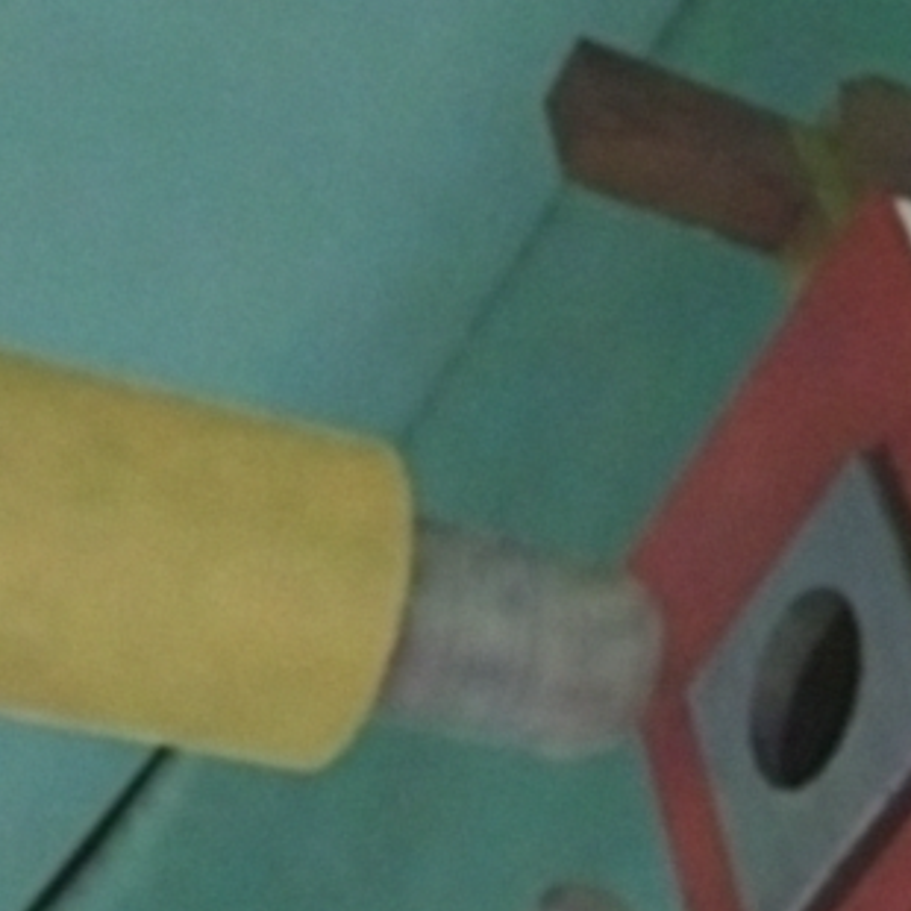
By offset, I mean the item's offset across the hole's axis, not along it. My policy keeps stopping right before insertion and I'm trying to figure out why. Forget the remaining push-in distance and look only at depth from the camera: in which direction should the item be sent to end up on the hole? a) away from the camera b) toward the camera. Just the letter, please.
b
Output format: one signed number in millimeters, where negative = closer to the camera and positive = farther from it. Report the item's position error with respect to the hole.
5
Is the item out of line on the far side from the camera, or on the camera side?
On the far side from the camera, 5 mm.
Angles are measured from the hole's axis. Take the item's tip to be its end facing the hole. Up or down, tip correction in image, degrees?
Down 2°
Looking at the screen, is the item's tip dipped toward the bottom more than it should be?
No
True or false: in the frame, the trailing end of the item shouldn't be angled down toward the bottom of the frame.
True
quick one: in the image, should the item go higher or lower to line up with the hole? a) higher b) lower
a
